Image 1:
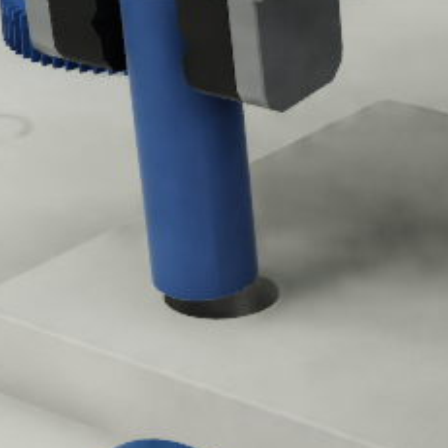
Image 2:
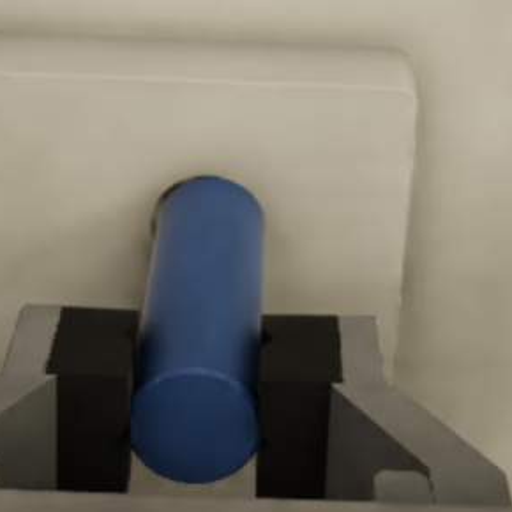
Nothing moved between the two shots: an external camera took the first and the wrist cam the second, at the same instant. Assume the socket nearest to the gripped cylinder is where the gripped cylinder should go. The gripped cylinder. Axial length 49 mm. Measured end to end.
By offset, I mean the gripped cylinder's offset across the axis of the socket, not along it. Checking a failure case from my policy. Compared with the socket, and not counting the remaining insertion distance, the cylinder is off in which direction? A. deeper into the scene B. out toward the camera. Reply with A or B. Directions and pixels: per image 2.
B
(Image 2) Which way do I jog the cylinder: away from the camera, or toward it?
away
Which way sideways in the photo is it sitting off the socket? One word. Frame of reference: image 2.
right
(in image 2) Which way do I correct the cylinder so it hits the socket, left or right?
left
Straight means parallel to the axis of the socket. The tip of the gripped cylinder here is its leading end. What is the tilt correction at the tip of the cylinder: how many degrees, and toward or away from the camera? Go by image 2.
5° toward the camera
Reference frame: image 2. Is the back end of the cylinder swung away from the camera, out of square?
No
